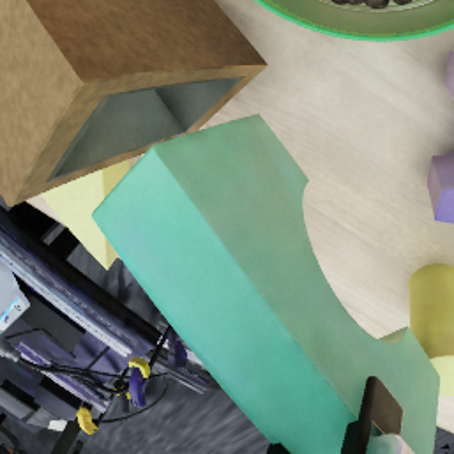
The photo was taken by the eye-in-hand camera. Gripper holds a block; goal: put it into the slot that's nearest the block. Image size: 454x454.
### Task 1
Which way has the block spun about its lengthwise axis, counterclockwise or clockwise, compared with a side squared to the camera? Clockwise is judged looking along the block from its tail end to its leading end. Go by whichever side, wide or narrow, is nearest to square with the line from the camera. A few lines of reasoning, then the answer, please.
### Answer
Across its leading end, its midline runs from (155, 182) to (216, 124)
Square to the camera, that would run from (144, 185) to (224, 125)
So it's rolled about 33° counterclockwise
=> Counterclockwise
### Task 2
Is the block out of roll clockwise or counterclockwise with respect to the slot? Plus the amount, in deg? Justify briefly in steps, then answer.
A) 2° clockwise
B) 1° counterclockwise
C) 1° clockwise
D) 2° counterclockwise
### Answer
Across its leading end, its midline runs from (155, 182) to (216, 124)
Matched to the slot, that would run from (156, 181) to (215, 124)
So it's rolled about 2° clockwise
=> A
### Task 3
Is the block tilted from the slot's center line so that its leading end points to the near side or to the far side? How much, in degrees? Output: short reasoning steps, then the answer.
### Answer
If it were straight, the block would be seen about 79° from end-on
It's seen about 79° from end-on
Its tail end leans 79 - 79 = 0°
=> 0°
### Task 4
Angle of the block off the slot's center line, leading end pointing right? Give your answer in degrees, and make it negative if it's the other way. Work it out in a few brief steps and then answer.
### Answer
Leading end at (184, 154)
50 mm back along its center line: (265, 263)
If it were straight, that would be at (264, 263)
The difference has a component of 1.1 px right
At about 2.72 px/mm, that's 1.1 / 2.72 = 0.4 mm
Its tail end leans asin(0.4 / 50) = 0° that way
=> 0
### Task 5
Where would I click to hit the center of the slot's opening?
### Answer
(157, 118)
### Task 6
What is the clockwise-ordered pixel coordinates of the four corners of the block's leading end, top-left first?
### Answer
(150, 145), (258, 112), (203, 160), (88, 214)
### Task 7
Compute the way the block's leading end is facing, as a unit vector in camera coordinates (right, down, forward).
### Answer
[-0.60, -0.80, -0.10]
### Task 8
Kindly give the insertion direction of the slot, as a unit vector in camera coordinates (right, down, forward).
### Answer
[-0.59, -0.80, -0.09]
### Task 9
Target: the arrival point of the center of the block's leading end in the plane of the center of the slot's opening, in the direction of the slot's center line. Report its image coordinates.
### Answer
(158, 120)
